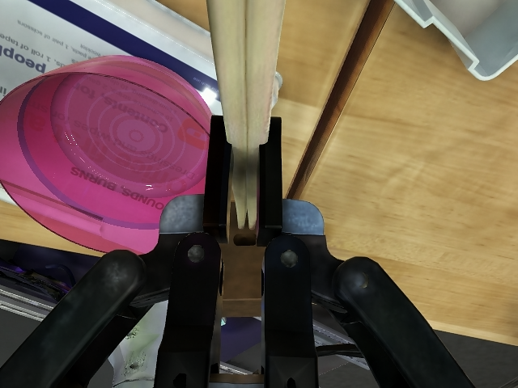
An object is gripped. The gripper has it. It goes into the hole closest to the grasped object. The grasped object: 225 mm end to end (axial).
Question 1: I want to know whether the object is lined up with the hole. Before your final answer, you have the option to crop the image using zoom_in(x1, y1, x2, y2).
zoom_in(190, 170, 290, 270)
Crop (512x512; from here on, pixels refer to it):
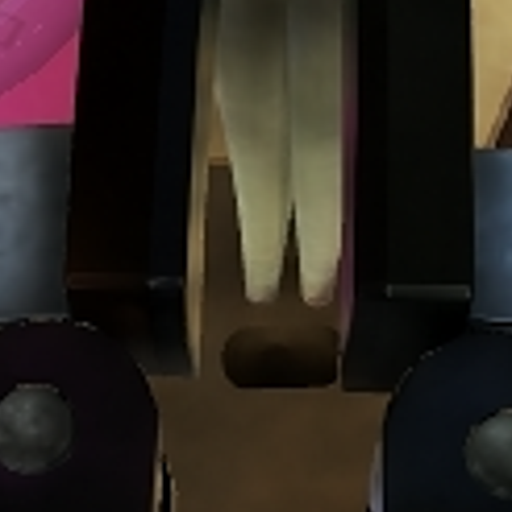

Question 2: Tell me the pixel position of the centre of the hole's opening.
(284, 356)

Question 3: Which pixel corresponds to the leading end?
(289, 293)

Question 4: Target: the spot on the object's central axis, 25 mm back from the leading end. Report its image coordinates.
(290, 250)

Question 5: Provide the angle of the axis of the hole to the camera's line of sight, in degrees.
27

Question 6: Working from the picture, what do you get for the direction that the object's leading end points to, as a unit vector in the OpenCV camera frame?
[-0.03, 0.28, 0.96]

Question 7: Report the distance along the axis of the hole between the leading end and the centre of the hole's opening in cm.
0.16 cm

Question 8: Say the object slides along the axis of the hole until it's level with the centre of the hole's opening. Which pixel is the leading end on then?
(290, 300)

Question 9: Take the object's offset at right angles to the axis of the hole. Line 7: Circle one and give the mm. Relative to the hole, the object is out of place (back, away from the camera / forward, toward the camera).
Back, away from the camera, 7.6 mm

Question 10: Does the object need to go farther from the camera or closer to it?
Closer to the camera, by 7.6 mm.

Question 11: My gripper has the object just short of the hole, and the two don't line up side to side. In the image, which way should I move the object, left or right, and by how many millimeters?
Left, 1.9 mm

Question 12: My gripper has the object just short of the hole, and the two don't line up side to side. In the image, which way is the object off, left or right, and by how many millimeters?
Right, 1.9 mm

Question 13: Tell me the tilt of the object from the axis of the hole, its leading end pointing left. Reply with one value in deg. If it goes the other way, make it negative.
2

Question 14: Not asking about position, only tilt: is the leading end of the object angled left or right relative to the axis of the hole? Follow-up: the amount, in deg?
2° left

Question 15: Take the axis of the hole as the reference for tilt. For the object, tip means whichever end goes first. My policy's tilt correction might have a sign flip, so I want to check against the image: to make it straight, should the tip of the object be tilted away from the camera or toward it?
The tip should be tilted toward the camera.

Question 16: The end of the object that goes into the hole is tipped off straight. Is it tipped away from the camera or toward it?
away
